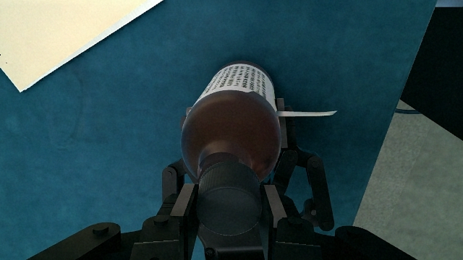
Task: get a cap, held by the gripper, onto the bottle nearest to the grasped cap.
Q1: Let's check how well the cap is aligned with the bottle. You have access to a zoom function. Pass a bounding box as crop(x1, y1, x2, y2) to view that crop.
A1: crop(170, 120, 310, 260)
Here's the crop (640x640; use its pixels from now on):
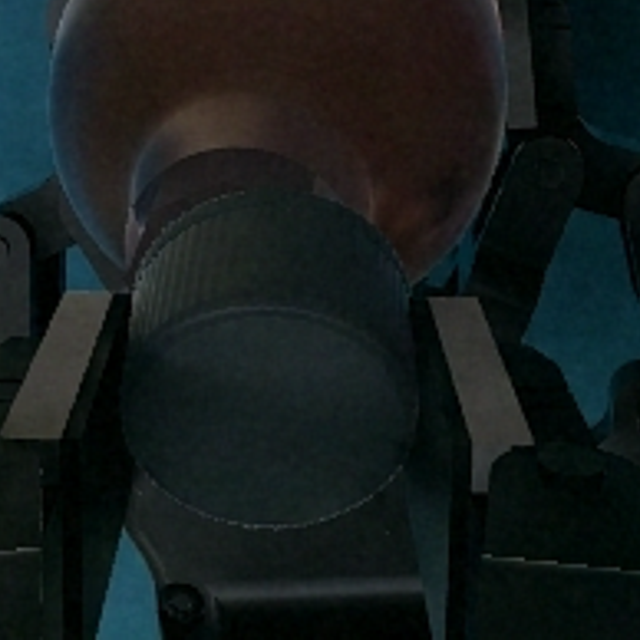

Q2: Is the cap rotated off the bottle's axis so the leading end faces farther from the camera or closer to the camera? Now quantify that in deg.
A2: closer, 5.8 deg

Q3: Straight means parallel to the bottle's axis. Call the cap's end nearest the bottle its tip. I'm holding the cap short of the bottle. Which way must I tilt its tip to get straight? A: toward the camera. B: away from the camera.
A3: B

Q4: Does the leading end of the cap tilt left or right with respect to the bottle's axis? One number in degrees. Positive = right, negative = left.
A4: -4.7

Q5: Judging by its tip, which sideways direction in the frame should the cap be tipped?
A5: Right

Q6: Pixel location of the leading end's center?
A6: (272, 303)

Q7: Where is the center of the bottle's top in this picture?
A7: (236, 281)

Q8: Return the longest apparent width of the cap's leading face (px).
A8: 277 px

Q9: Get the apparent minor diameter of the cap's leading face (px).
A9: 223 px

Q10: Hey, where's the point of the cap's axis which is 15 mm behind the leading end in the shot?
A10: (269, 396)

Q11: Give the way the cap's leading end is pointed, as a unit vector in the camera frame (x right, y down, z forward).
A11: [0.02, -0.46, 0.89]

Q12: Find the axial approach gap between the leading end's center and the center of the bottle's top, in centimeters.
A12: 0.30 cm

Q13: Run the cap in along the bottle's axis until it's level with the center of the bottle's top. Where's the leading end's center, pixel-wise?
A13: (274, 288)

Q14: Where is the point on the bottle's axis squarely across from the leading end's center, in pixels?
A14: (233, 295)
